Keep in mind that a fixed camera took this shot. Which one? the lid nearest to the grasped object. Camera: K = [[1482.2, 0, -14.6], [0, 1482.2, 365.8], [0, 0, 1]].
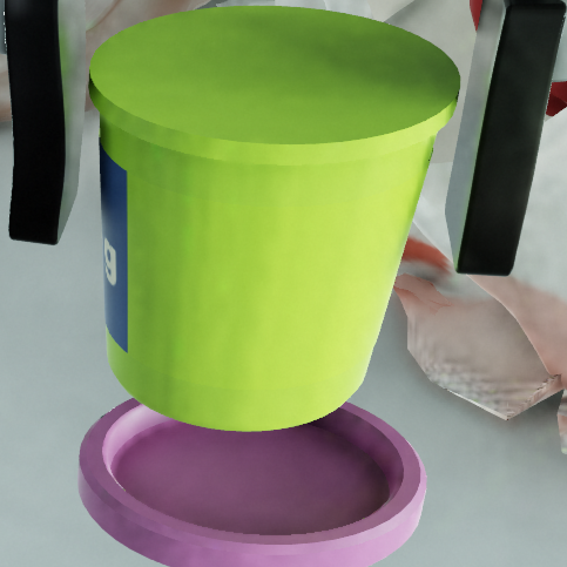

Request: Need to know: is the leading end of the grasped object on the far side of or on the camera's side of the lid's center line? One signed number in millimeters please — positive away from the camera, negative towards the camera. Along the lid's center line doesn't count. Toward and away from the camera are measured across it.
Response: 4.6
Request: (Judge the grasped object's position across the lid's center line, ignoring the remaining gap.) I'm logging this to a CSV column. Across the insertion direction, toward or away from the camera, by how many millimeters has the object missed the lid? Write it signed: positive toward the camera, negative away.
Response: -4.6
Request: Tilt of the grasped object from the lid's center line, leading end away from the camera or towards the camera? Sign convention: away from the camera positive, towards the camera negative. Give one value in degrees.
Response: 6
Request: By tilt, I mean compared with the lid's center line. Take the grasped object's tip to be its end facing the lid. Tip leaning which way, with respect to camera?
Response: Away from the camera.
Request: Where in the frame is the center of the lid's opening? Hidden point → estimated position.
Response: [250, 455]
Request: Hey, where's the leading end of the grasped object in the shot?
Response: [234, 362]
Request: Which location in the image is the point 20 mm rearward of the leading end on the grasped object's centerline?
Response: [244, 244]
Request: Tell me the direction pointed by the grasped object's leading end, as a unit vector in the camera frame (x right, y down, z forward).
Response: [0.03, 0.82, 0.57]
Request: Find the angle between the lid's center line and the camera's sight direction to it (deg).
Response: 59
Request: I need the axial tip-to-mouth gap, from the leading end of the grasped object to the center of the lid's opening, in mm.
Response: 13.1
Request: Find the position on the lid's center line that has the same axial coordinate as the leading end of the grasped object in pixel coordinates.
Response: [257, 378]
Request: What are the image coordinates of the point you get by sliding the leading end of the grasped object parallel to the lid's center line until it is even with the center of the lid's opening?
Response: [228, 437]
